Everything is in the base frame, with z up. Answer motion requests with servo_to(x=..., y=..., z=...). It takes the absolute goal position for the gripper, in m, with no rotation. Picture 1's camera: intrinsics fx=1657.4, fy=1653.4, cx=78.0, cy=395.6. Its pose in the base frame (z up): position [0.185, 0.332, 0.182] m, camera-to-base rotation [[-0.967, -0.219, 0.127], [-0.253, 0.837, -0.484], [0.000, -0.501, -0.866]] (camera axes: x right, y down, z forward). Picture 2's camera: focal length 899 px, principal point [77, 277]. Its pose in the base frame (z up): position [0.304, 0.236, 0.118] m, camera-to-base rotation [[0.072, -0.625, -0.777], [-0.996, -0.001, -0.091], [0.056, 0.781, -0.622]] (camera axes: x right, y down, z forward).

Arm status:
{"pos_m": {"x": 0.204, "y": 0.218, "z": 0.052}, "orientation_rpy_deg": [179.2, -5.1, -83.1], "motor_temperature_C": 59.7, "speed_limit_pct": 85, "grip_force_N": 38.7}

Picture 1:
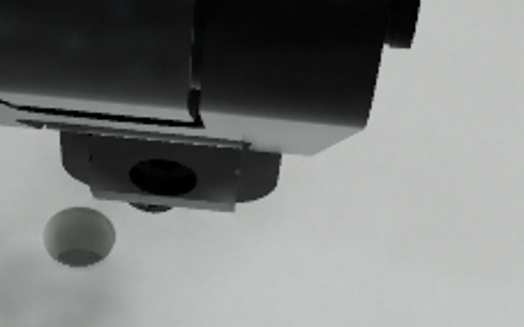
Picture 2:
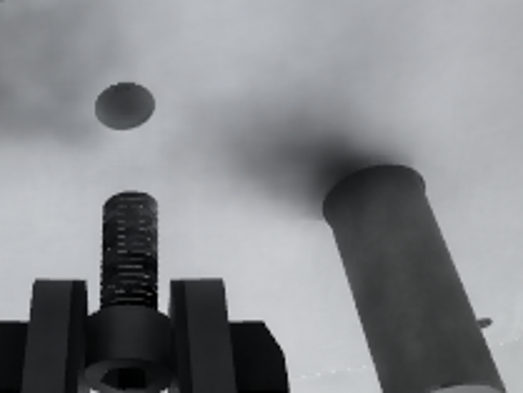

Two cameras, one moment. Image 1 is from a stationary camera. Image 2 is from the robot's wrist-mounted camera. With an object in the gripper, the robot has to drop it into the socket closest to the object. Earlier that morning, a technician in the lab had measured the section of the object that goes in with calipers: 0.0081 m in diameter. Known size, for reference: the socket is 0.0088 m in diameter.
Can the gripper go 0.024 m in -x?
servo_to(x=0.180, y=0.218, z=0.052)
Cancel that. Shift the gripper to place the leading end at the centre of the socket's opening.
servo_to(x=0.213, y=0.219, z=0.040)
